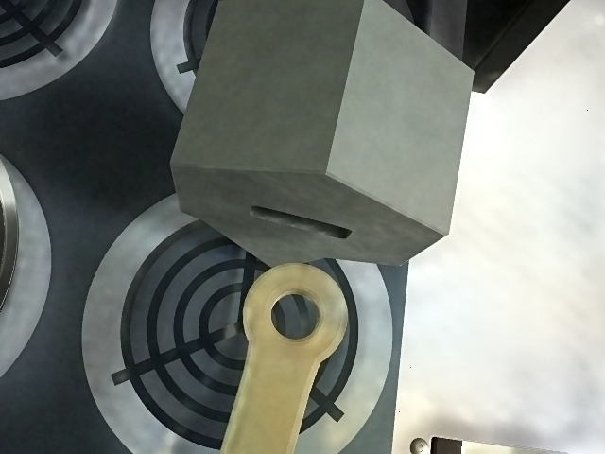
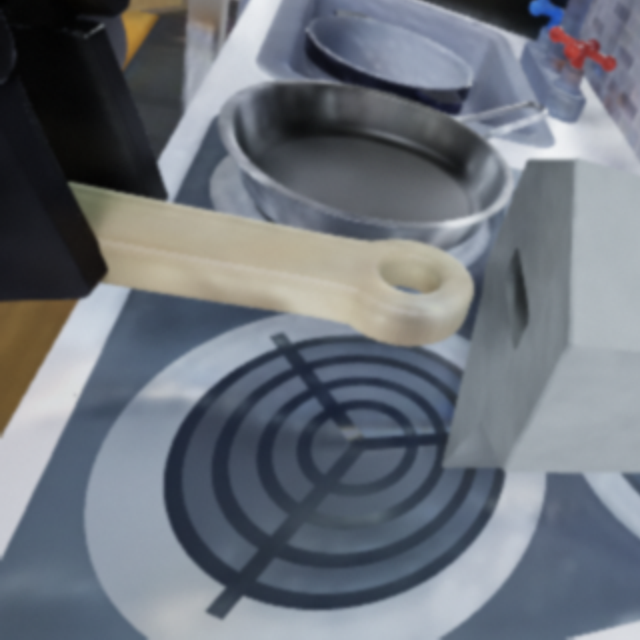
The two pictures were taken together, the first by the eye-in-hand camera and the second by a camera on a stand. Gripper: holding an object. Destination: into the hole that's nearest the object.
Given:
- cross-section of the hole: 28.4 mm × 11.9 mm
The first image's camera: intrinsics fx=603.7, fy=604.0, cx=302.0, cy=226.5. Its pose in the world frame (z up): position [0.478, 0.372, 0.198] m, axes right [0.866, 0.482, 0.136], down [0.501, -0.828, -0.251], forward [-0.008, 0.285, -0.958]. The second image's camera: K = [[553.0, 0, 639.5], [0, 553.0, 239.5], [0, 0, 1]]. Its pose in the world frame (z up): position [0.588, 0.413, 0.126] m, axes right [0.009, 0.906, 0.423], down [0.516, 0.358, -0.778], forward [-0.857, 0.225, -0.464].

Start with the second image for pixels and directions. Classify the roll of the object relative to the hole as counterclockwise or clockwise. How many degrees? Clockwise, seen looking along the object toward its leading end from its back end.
Counterclockwise, 4°
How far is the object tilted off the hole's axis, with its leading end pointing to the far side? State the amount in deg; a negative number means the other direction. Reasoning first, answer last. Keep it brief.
If it were straight, the object would be seen about 78° from end-on
It's seen about 82° from end-on
Its back end leans 82 - 78 = 4° to the far side, so its leading end points to the near side
Final answer: -4
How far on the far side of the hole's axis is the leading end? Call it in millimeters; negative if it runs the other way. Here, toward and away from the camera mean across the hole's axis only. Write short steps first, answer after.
The second image: leading end at [470, 301], hole at [516, 295]
The first image: leading end at [309, 267], hole at [300, 222]
Let g be the gap along the axis, d the offset away from the second image's camera, and s the offset downward in the second image
s ≈ 3.1 mm
In the second image it looks 10.1 mm out along the axis: 0.96 g + 0.28 d = 10.1
In the first image it looks 5.1 mm across the axis (right is positive): -0.8 d + 0.6 s = 5.1
Solving: g = 11.7 mm, d = -4.0 mm
Final answer: -4.0
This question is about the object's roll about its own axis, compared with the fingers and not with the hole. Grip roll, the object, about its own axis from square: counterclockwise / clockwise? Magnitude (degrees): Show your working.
Across its leading end, its midline runs from [464, 318] to [475, 285]
Square in the fingers, that would run from [465, 316] to [475, 286]
So it's rolled about 6° counterclockwise
Final answer: Counterclockwise, 6°
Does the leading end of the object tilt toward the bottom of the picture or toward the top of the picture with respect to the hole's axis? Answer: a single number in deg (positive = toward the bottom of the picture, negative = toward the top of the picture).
+1
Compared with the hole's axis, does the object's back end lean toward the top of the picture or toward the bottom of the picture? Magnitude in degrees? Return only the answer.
Up, 1°
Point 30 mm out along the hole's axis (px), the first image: [275, 329]
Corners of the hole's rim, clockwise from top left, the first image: [251, 204], [353, 229], [345, 240], [249, 216]
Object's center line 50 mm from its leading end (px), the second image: [214, 258]
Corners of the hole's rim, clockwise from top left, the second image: [517, 243], [530, 318], [513, 354], [504, 276]
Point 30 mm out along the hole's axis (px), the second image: [387, 275]
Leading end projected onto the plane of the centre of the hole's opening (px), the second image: [518, 308]
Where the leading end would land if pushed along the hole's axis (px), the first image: [318, 227]
